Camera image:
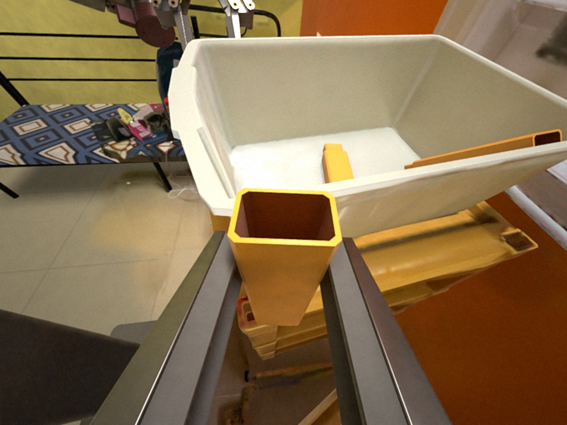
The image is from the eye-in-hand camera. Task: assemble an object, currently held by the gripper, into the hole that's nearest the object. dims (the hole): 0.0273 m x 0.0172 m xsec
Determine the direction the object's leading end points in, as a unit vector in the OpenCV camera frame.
[-0.04, 0.62, 0.78]

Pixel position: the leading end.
x=277, y=315

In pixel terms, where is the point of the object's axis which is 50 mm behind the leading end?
x=279, y=297

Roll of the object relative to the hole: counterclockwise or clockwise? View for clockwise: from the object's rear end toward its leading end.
clockwise

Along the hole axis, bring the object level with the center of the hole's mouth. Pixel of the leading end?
x=277, y=315

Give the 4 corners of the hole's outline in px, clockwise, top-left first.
x=241, y=302, x=271, y=294, x=275, y=314, x=243, y=323

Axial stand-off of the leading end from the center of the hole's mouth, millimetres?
Hard to tell from nearly end-on: roughly 0 to 15 mm. A look from the side would settle it.

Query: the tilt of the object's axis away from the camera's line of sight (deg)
12°

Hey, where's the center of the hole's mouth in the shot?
x=258, y=308

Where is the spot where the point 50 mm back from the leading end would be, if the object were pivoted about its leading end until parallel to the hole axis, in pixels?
x=279, y=297

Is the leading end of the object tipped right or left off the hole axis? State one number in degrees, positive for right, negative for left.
1

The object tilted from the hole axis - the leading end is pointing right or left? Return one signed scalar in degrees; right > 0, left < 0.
1

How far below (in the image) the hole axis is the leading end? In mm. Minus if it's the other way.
6

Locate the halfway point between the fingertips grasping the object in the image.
x=282, y=253
